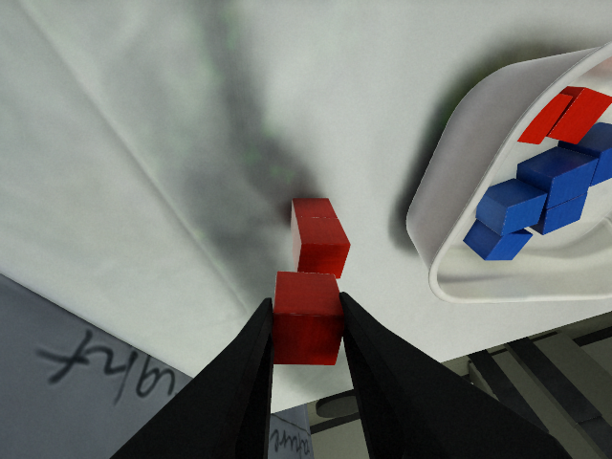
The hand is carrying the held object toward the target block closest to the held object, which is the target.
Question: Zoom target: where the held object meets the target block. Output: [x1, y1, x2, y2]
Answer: [230, 220, 400, 390]
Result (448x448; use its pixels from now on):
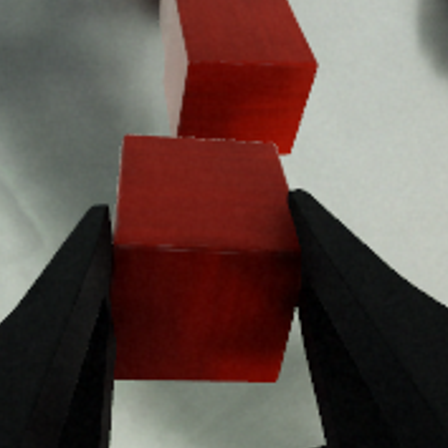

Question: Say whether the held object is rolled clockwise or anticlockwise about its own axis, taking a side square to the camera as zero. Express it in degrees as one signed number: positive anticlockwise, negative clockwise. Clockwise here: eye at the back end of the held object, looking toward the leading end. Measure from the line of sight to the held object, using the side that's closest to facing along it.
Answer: -10

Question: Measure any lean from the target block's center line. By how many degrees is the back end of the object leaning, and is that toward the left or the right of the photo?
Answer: 2°, toward the left.

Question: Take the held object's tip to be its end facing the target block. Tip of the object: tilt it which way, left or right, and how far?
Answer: 2° to the left

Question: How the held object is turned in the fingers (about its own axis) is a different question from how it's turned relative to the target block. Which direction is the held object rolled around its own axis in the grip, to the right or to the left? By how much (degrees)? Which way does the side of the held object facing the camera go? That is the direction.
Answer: Right, 9°

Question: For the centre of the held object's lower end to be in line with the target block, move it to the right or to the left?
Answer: Right

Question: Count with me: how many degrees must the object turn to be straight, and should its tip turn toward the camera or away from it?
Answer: 12 degrees, toward the camera.
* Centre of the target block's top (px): (244, 113)
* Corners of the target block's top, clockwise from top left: (188, 61), (321, 64), (291, 157), (173, 159)
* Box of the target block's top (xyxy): [173, 61, 321, 159]
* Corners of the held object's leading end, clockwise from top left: (122, 131), (277, 140), (253, 256), (112, 251)
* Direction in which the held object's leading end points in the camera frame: [-0.07, -0.41, 0.91]
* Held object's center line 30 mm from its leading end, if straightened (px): (214, 336)
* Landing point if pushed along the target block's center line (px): (179, 122)
